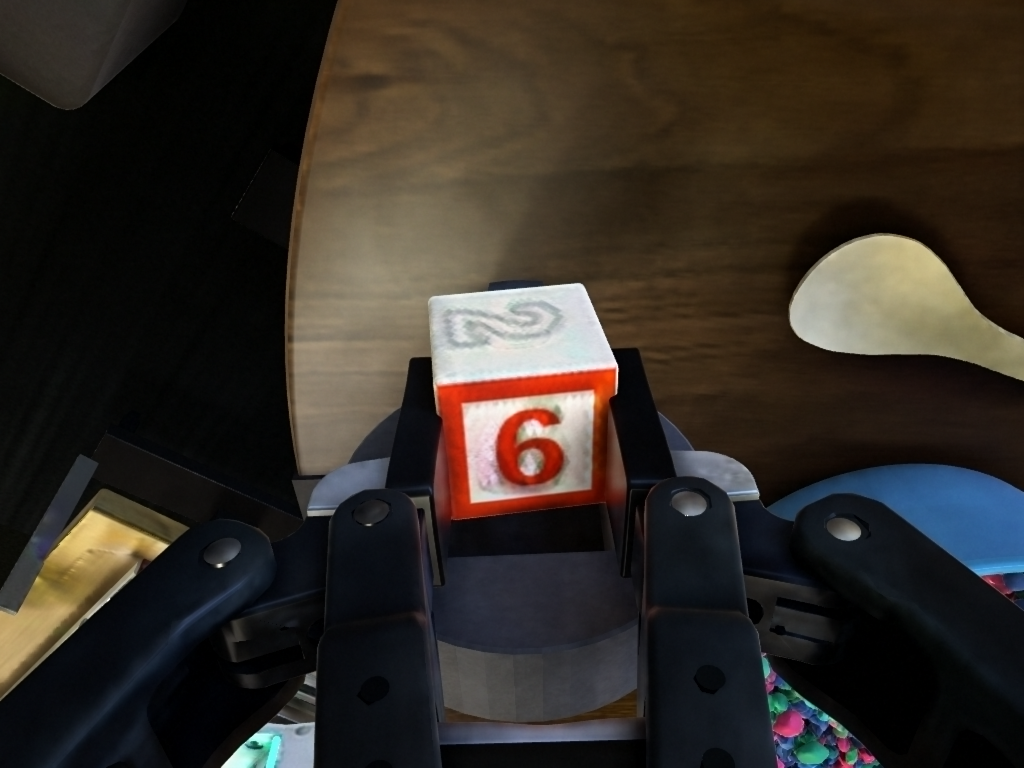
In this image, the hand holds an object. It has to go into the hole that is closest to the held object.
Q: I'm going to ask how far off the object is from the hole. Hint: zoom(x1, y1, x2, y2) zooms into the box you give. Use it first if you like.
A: zoom(290, 210, 710, 630)
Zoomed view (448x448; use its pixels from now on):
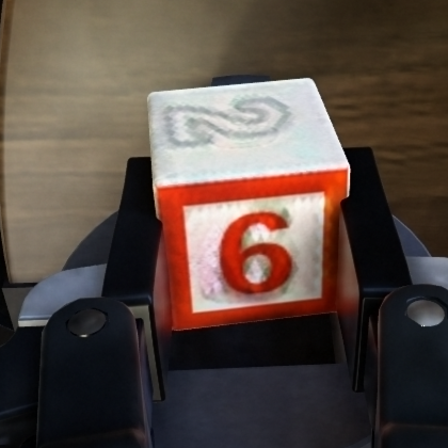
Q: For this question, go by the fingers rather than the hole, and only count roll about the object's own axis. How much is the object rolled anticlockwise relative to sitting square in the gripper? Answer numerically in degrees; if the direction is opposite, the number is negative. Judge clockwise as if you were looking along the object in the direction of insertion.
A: 6.2
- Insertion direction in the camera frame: [0.03, 0.77, 0.64]
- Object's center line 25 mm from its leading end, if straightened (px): (243, 157)
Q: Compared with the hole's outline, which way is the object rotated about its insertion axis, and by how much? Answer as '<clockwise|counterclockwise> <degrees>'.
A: counterclockwise 6.1
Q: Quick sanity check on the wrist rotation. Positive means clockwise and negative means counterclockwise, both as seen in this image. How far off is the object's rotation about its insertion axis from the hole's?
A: -6.1°
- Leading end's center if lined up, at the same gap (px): (246, 265)
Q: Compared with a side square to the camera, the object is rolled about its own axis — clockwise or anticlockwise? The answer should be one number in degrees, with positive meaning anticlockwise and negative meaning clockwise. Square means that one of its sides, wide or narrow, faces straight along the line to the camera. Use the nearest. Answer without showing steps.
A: 6.0
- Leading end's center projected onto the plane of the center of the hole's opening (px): (247, 295)
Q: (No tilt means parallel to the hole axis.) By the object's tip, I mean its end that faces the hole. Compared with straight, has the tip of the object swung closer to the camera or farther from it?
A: closer
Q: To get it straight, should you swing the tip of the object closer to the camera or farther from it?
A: farther
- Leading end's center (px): (246, 266)
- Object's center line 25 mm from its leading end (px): (242, 148)
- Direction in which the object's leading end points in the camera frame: [0.03, 0.83, 0.56]
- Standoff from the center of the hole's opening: 7.5 mm
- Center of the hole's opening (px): (247, 293)
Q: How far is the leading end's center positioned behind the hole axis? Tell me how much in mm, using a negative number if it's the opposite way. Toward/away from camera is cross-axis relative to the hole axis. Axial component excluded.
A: -0.4
